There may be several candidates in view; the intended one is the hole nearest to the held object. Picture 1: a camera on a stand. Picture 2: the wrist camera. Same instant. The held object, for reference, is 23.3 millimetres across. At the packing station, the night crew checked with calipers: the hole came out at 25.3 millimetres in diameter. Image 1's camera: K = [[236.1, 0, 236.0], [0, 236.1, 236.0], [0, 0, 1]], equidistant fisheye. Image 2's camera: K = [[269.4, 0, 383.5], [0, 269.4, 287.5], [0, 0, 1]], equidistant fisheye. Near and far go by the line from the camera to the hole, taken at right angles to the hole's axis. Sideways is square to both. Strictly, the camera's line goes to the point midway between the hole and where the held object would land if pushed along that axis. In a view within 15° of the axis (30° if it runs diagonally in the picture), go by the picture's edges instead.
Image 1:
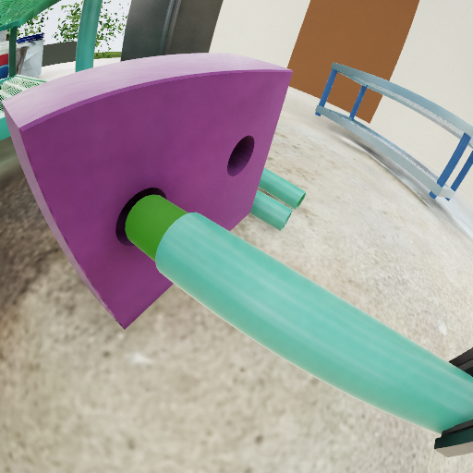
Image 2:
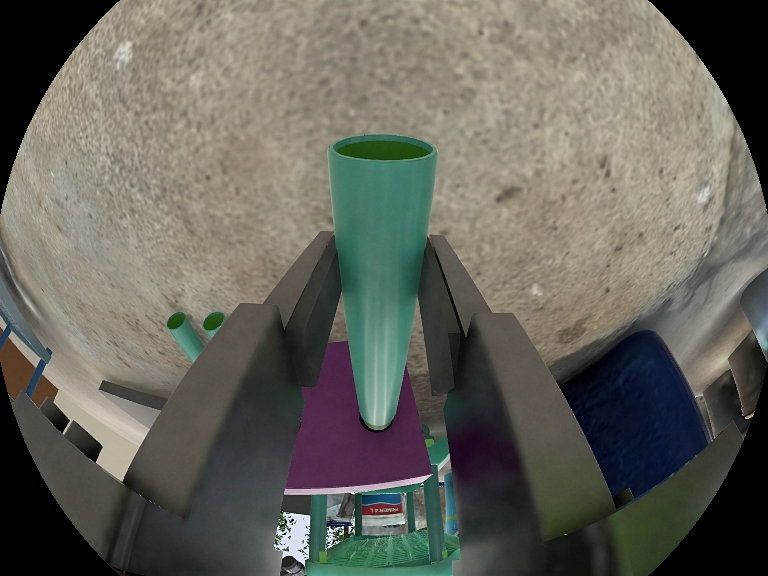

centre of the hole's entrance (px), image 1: (142, 217)
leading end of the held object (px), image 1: (145, 218)
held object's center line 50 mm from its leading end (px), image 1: (263, 298)
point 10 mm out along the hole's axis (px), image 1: (160, 231)
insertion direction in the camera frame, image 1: [-0.80, -0.54, 0.26]
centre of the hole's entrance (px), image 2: (376, 416)
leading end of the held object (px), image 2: (377, 416)
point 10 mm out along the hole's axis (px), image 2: (376, 410)
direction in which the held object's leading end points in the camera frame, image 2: [-0.02, 0.70, 0.71]
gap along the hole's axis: 2.5 mm
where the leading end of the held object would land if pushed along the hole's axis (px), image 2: (377, 418)
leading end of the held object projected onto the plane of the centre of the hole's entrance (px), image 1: (141, 215)
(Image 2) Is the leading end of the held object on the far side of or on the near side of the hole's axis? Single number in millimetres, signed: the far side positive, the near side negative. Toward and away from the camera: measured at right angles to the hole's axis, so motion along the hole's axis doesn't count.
-1.7
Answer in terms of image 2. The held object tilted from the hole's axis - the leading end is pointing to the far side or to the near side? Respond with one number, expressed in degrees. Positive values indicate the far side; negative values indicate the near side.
4
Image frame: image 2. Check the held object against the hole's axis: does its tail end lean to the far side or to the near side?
near side
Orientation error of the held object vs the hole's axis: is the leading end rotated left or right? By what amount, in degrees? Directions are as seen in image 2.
0°
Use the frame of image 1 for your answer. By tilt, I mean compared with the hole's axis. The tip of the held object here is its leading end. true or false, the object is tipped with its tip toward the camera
false
